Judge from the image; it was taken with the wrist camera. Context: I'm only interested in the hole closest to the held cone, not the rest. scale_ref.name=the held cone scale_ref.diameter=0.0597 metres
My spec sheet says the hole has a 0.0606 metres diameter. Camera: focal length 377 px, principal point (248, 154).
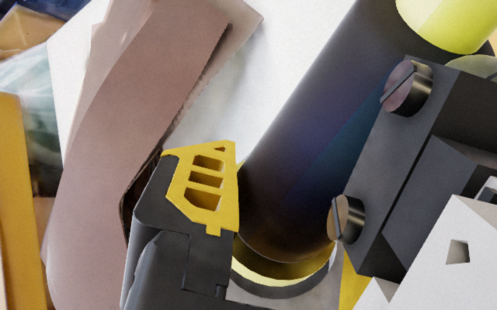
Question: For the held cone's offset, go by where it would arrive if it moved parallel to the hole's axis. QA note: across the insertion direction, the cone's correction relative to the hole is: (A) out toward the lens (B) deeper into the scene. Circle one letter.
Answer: A
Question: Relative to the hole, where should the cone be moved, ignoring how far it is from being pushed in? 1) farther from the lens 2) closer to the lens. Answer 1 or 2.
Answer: 2
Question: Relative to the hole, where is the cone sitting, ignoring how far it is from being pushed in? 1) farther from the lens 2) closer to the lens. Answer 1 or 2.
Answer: 1
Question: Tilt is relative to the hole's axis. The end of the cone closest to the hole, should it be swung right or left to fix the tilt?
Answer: It should be swung right.
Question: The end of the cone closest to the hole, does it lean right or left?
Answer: It leans left.
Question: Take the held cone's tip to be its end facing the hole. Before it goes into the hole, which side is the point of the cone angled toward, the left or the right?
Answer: It's angled toward the left.
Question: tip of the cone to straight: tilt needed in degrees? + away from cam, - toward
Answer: +2.2°
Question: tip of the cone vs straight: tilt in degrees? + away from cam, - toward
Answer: -2.2°
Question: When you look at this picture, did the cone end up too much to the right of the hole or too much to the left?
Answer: left
